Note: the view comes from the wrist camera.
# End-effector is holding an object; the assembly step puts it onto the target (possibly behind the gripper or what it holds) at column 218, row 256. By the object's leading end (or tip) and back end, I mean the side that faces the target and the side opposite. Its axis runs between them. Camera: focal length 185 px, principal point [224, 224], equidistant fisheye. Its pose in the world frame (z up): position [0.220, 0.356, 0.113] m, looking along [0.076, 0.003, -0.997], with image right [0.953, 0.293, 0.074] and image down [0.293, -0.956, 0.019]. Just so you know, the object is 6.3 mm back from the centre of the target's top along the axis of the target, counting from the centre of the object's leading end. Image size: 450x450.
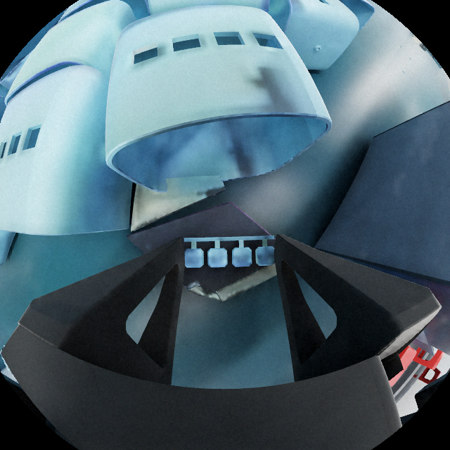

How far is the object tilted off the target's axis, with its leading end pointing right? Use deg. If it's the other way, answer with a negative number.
5
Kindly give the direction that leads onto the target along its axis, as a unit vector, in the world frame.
[0.00, 0.00, -1.00]
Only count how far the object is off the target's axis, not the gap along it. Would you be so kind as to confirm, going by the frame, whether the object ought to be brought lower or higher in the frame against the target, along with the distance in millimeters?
Lower, 4 mm
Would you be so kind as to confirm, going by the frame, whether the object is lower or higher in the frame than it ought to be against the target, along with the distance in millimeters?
Higher, 4 mm
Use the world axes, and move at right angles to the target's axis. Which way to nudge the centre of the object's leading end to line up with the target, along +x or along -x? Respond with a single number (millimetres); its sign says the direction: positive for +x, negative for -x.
-5
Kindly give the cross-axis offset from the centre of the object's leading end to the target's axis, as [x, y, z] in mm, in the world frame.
[-4.6, -5.1, 0.0]
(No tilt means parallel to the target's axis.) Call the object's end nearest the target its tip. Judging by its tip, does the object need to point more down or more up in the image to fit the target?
up
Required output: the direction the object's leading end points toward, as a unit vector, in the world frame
[0.13, -0.13, -0.98]
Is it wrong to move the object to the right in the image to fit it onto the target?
Yes
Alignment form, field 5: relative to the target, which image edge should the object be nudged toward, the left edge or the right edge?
Left edge
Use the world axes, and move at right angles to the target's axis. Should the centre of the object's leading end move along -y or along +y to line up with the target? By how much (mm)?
5 mm -y
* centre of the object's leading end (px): [229, 251]
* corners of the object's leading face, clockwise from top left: [184, 238], [273, 235], [274, 264], [185, 266]
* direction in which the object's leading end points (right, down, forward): [0.02, 0.14, 0.99]
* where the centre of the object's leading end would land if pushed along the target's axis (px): [228, 250]
